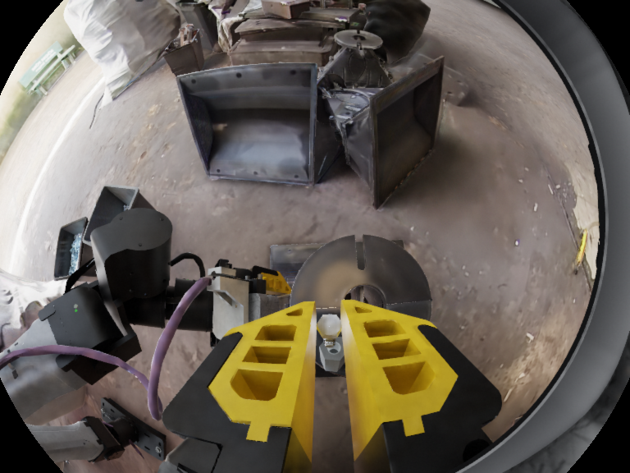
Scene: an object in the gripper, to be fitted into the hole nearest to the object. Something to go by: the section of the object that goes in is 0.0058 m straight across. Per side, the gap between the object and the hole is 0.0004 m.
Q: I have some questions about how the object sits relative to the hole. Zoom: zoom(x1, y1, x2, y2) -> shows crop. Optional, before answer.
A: zoom(280, 290, 380, 390)
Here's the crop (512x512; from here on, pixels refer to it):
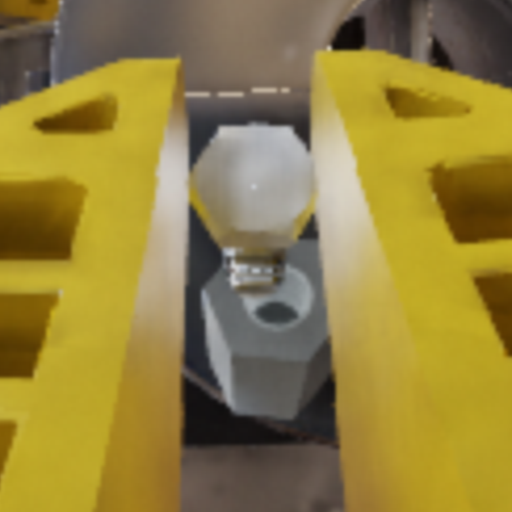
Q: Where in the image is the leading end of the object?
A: (254, 273)
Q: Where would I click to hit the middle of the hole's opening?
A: (278, 297)
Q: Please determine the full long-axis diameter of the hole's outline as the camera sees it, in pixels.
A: 60 px
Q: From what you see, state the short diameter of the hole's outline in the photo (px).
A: 56 px
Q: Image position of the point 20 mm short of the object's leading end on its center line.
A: (255, 195)
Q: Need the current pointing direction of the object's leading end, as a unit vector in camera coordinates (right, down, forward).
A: [0.05, 0.71, 0.70]
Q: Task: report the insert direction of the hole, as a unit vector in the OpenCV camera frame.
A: [0.04, 0.67, 0.74]
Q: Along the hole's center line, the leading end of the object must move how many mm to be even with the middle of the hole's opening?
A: 17 mm
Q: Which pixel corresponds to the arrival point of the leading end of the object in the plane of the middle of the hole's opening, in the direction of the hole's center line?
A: (253, 316)
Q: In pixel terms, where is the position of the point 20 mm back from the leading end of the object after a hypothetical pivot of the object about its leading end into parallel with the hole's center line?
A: (257, 207)
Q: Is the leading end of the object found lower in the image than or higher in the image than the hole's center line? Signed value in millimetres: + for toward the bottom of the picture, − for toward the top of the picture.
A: +2
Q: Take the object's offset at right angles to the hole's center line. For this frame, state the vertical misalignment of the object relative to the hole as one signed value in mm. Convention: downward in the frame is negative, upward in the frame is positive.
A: -2 mm
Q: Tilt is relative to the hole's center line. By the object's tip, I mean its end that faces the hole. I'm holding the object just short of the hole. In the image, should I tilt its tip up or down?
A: Up
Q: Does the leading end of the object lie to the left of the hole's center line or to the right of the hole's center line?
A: Left
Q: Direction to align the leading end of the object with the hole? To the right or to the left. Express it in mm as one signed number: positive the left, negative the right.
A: -3
